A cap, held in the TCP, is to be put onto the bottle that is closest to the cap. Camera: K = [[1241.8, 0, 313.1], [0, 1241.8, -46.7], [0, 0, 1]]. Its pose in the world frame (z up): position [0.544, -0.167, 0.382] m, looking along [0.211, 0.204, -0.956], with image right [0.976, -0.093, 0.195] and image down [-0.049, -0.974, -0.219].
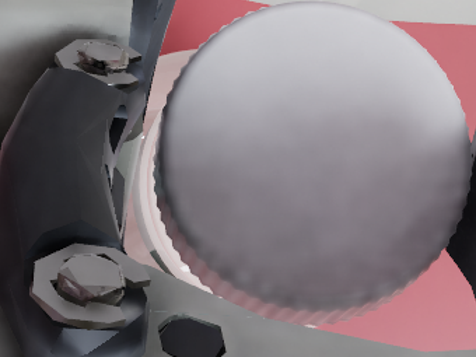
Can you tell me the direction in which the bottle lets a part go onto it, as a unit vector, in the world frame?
[0.00, 0.00, -1.00]

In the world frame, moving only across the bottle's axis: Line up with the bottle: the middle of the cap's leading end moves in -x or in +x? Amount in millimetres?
+x, 1 mm

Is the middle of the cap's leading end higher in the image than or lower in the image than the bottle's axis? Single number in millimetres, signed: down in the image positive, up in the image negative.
0

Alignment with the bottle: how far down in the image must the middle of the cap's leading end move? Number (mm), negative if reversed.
0

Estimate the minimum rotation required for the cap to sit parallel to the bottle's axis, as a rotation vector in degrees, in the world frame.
[10, 2, 0]

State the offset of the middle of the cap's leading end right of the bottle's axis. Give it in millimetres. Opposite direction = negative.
-1

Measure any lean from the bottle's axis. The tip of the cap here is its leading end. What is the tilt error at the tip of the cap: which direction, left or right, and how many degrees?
Right, 3°

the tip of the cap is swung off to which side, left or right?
right

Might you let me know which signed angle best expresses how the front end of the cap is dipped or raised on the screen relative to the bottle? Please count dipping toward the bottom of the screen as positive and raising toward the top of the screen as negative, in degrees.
+10°

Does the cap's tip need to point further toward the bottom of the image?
No

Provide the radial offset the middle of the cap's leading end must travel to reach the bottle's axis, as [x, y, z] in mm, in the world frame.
[0.8, -0.2, 0.0]
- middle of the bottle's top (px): (279, 179)
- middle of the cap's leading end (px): (305, 169)
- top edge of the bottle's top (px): (279, 49)
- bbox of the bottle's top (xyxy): [147, 49, 404, 314]
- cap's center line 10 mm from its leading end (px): (315, 151)
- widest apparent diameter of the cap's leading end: 305 px
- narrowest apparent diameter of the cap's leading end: 295 px
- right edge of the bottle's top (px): (405, 180)
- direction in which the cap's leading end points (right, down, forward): [-0.13, 0.39, 0.91]
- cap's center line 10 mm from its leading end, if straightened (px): (320, 165)
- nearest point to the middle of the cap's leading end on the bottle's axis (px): (311, 170)
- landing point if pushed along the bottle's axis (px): (273, 178)
